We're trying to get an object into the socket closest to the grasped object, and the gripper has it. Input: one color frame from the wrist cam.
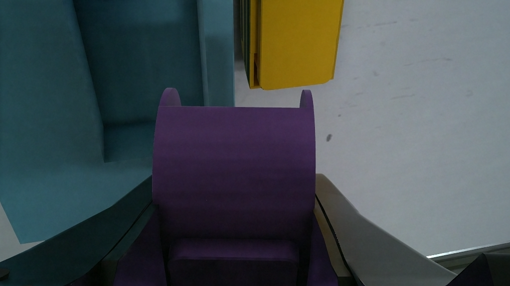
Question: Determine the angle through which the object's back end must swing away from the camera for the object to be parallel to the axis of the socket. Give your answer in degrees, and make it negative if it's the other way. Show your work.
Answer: If it were straight, the object would be seen about 47° from end-on
It's seen about 45° from end-on
Its back end leans 47 - 45 = 2° toward the camera, so its leading end points away from the camera
Answer: 2

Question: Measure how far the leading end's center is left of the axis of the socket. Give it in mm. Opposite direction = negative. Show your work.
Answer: Leading end at [241, 152], socket at [146, 77]
Gap along the axis ≈ 32.4 mm
Pushed straight in, it lands at [222, 77]
Its miss has a component of 74.8 px right
Scale that way ≈ 3.35 px/mm
Offset = 74.8 / 3.35 = 22.3 mm
Answer: -22.3

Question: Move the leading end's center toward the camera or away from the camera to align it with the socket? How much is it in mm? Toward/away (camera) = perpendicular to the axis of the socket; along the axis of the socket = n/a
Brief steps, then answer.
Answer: Leading end at [241, 152], socket at [146, 77]
Gap along the axis ≈ 32.4 mm
Pushed straight in, it lands at [222, 77]
Its miss has a component of 12.2 px away from the camera
Scale that way ≈ 2.63 px/mm
Offset = 12.2 / 2.63 = 4.6 mm
Answer: toward, 4.6 mm

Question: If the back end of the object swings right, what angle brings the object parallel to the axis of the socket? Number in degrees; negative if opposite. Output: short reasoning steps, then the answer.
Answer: Leading end at [241, 152]
30 mm back along its center line: [236, 244]
If it were straight, that would be at [264, 244]
The difference has a component of 27.3 px left
At about 4.35 px/mm, that's 27.3 / 4.35 = 6.3 mm
Its back end leans asin(6.3 / 30) = 12° that way, so its leading end points right
Answer: 12

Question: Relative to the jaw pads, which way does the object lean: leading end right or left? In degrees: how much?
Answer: 0°
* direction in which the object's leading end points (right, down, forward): [0.02, -0.70, 0.72]
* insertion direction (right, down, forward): [-0.19, -0.70, 0.69]
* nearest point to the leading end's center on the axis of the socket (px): [154, 155]
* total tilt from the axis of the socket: 12°
